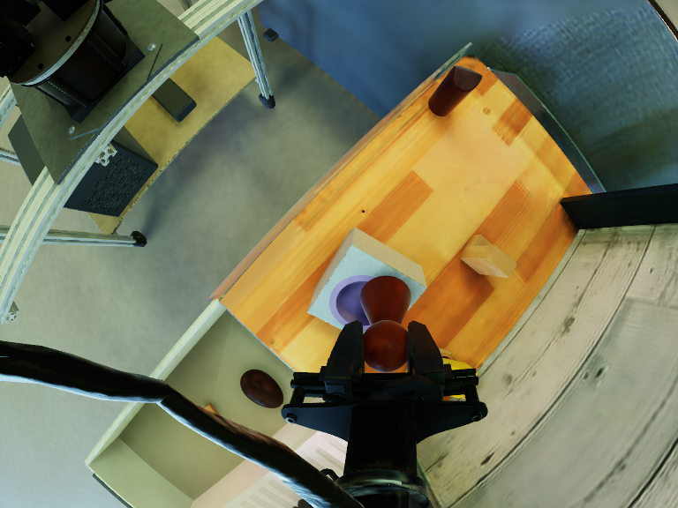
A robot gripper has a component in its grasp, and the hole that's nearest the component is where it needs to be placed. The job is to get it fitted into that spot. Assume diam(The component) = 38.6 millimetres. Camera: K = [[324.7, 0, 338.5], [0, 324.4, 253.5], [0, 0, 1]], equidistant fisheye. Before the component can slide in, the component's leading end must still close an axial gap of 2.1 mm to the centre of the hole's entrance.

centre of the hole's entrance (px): (362,304)
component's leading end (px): (385,297)
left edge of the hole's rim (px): (335,304)
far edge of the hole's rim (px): (362,325)
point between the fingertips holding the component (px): (386,336)
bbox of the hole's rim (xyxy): [335, 281, 389, 325]
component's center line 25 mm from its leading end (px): (385,316)
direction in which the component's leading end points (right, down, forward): [0.12, -0.41, 0.90]
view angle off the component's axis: 32°
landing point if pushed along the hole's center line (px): (385,296)
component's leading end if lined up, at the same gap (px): (362,306)

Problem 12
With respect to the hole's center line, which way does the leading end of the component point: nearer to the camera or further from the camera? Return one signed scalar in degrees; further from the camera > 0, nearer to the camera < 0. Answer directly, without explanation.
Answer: 0

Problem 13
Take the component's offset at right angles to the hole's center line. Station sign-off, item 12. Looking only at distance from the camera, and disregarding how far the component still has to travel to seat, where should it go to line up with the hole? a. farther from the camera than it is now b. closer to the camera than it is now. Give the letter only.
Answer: a

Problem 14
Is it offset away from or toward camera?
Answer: Toward

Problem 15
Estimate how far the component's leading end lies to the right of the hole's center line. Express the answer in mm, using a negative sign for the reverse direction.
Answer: +17.6

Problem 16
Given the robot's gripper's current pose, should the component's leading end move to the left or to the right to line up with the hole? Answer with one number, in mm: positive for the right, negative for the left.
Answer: -17.6
